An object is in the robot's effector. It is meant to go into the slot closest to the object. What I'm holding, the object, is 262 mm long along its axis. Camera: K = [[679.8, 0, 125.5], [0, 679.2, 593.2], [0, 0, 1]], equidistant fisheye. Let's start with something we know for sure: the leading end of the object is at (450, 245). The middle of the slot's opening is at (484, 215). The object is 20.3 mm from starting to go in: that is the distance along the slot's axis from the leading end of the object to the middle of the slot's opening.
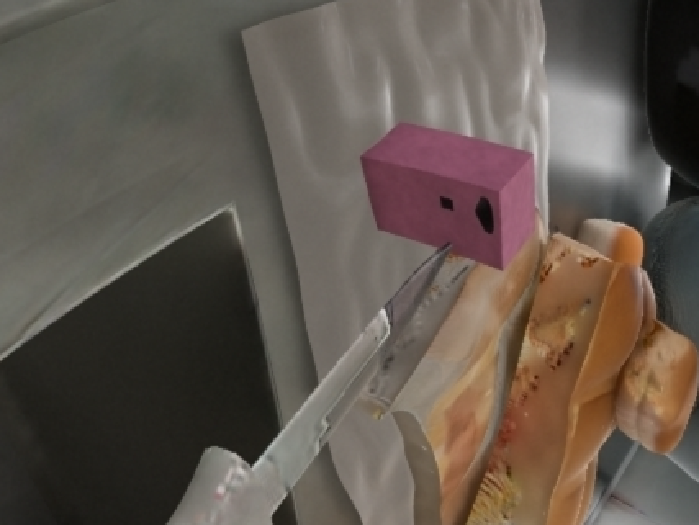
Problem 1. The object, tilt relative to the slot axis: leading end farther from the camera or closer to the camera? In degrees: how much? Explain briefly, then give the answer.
If it were straight, the object would be seen about 46° from end-on
It's seen about 31° from end-on
Its back end leans 46 - 31 = 15° closer to the camera, so its leading end points farther from the camera
Final answer: farther, 15°
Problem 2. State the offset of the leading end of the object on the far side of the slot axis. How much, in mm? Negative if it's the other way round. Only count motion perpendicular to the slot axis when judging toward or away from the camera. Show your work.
Leading end at (450, 245), slot at (484, 215)
Gap along the axis ≈ 20.3 mm
Pushed straight in, it lands at (475, 217)
Its miss has a component of 8.4 px farther from the camera
Scale that way ≈ 1.88 px/mm
Offset = 8.4 / 1.88 = 4.5 mm
Final answer: +4.5
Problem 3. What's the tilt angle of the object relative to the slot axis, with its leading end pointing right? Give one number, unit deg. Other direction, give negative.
-1
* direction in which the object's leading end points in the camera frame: [0.62, -0.71, 0.32]
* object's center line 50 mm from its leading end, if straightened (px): (375, 328)
